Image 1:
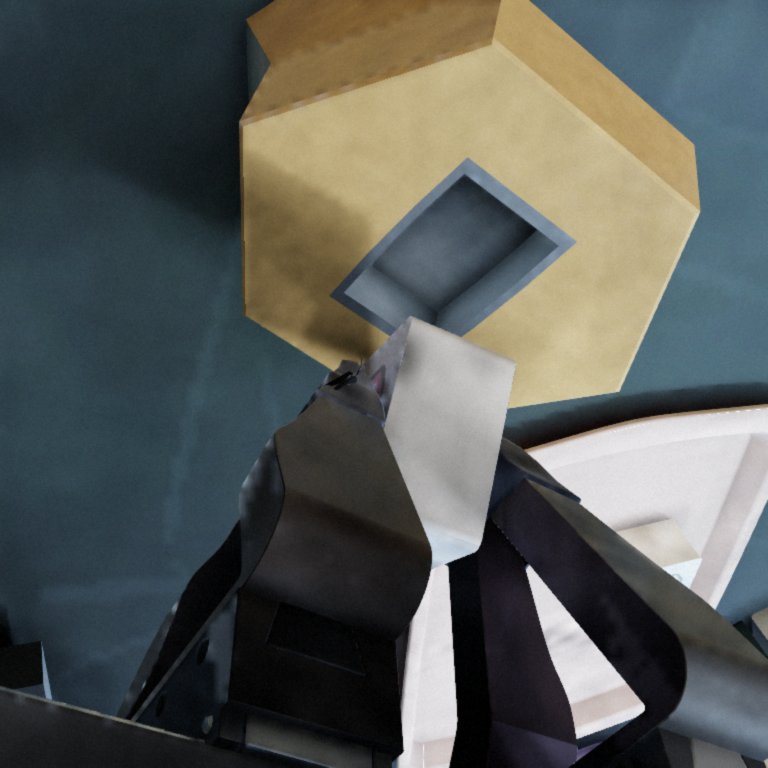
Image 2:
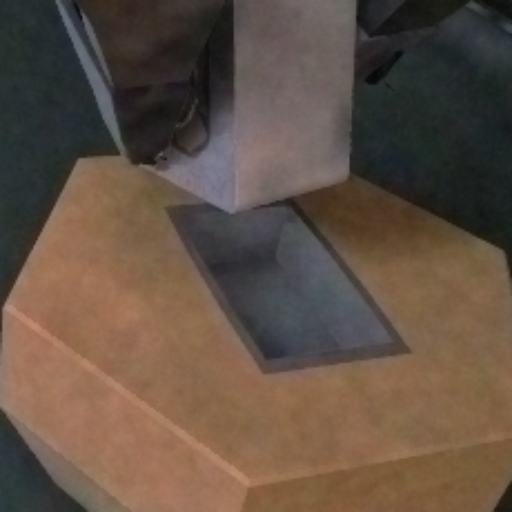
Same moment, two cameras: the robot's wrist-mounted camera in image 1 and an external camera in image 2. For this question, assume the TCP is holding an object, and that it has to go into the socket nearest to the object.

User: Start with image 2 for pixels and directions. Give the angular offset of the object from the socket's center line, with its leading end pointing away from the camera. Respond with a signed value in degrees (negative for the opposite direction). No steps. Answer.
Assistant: -9

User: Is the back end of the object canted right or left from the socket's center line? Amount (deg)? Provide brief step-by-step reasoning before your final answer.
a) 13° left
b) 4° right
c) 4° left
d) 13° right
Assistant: Leading end at (225, 168)
20 mm back along its center line: (223, 46)
If it were straight, that would be at (250, 55)
The difference has a component of 29.5 px left
At about 6.47 px/mm, that's 29.5 / 6.47 = 4.6 mm
Its back end leans asin(4.6 / 20) = 13° that way, so its leading end points right
Answer: a

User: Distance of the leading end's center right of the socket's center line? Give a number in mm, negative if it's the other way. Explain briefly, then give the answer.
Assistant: Leading end at (225, 168), socket at (278, 274)
Gap along the axis ≈ 13.4 mm
Pushed straight in, it lands at (211, 233)
Its miss has a component of 75.7 px left
Scale that way ≈ 5.85 px/mm
Offset = 75.7 / 5.85 = 12.9 mm
Answer: -12.9

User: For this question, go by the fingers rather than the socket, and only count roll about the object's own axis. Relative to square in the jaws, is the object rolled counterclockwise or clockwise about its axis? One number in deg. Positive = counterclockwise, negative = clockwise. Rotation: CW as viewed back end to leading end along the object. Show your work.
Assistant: Across its leading end, its midline runs from (171, 182) to (276, 155)
Square in the fingers, that would run from (168, 180) to (280, 157)
So it's rolled about 7° counterclockwise
Answer: 7

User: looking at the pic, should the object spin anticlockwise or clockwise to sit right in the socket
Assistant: clockwise

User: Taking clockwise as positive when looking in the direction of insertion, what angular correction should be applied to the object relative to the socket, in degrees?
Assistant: 10°

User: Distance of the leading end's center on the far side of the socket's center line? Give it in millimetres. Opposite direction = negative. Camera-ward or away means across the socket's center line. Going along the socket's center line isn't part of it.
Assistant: 7.1

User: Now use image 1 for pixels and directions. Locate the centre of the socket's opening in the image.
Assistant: (445, 270)

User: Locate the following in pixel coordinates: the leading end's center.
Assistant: (424, 371)

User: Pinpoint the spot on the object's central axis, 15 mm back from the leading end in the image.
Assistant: (407, 440)

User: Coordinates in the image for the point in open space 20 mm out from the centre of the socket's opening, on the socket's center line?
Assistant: (430, 342)

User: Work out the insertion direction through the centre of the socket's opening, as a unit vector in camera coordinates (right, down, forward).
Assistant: [0.18, -0.72, 0.67]

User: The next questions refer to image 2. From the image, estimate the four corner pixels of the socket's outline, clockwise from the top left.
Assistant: (175, 215), (291, 205), (396, 341), (262, 360)

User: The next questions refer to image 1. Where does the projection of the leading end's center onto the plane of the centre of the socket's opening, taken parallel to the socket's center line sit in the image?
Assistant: (433, 325)

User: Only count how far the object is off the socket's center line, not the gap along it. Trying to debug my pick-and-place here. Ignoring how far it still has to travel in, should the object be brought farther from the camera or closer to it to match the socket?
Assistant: Closer

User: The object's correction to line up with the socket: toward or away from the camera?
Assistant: Toward
